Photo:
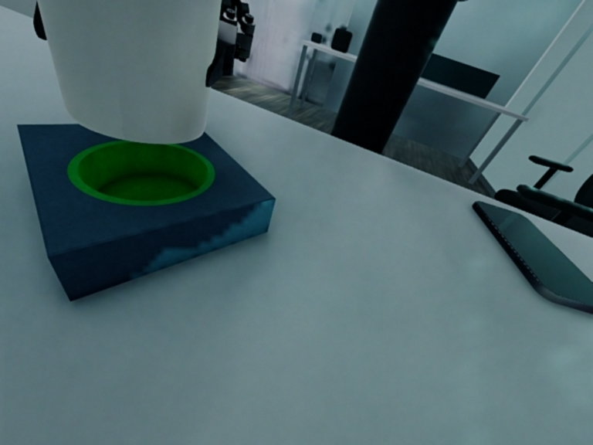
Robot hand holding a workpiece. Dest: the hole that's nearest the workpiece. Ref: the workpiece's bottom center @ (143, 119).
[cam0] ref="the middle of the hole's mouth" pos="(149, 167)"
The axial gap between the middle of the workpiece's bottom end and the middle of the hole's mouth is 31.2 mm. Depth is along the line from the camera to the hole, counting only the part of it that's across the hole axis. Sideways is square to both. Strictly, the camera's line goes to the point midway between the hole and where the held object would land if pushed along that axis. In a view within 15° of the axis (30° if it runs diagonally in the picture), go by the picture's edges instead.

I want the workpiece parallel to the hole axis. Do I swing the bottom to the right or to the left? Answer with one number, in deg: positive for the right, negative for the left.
3.2
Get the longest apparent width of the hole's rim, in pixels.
130 px
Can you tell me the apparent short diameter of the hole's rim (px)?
58 px
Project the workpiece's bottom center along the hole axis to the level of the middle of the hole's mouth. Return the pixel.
(148, 162)
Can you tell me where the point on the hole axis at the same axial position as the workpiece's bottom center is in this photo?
(144, 124)
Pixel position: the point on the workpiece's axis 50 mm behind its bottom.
(139, 27)
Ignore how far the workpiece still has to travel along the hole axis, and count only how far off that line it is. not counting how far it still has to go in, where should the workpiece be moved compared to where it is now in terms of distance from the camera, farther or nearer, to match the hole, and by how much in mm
nearer, 7.5 mm
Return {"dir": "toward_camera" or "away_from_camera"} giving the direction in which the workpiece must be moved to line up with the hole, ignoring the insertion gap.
{"dir": "toward_camera"}
